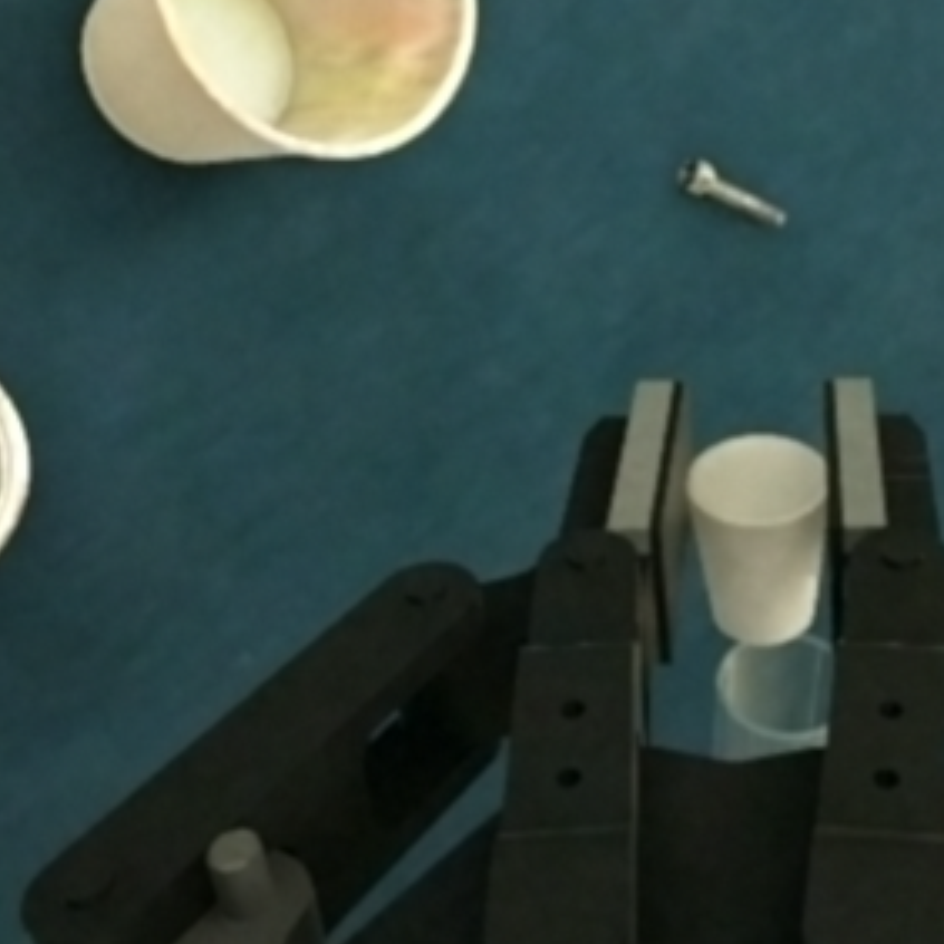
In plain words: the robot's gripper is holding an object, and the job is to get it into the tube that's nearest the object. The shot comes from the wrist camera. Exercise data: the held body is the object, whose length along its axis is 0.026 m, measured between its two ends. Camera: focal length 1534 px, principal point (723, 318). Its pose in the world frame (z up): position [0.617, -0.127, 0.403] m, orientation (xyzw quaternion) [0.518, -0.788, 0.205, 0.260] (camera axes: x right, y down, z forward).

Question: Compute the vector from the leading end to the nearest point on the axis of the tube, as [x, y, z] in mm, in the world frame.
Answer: [-4.5, 3.1, 7.2]
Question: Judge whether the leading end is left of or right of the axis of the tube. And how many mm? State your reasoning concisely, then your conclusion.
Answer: Leading end at (763, 612), tube at (787, 680)
Gap along the axis ≈ 5.8 mm
Pushed straight in, it lands at (761, 638)
Its miss has a component of 30.0 px left
Scale that way ≈ 6.58 px/mm
Offset = 30.0 / 6.58 = 4.6 mm
Answer: left, 4.6 mm
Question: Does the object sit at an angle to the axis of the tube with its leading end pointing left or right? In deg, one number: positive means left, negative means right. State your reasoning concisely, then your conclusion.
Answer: Leading end at (763, 612)
20 mm back along its center line: (759, 510)
If it were straight, that would be at (772, 515)
The difference has a component of 12.9 px left
At about 6.9 px/mm, that's 12.9 / 6.9 = 1.9 mm
Its rear end leans asin(1.9 / 20) = 5° that way, so its leading end points right
Answer: -5
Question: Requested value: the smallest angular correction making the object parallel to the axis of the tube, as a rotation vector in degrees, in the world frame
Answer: [1, -6, -1]
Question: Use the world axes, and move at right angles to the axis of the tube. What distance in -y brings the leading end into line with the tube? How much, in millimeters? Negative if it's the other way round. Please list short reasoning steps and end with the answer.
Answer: Move right ≈ 4.6 mm, along [-0.41, -0.64, 0.66]
Move away from the camera ≈ -7.8 mm, along [0.33, -0.77, -0.54]
y: 4.6 × -0.64 + -7.8 × -0.77 = 3.1 mm
Answer: -3.1
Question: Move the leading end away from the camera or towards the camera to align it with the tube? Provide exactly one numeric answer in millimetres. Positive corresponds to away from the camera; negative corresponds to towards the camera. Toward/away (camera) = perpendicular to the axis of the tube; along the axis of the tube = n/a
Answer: -7.8
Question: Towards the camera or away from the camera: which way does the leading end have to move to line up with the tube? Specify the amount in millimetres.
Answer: towards, 7.8 mm
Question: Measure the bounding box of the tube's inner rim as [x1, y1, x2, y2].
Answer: [724, 634, 848, 729]
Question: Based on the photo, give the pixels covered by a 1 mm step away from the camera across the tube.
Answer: 5.1
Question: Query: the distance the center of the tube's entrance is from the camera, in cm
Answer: 23.7 cm
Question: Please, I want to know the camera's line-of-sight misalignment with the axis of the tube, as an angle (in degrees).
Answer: 42 degrees
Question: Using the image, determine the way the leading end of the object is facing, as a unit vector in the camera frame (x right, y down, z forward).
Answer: [0.04, 0.84, 0.54]
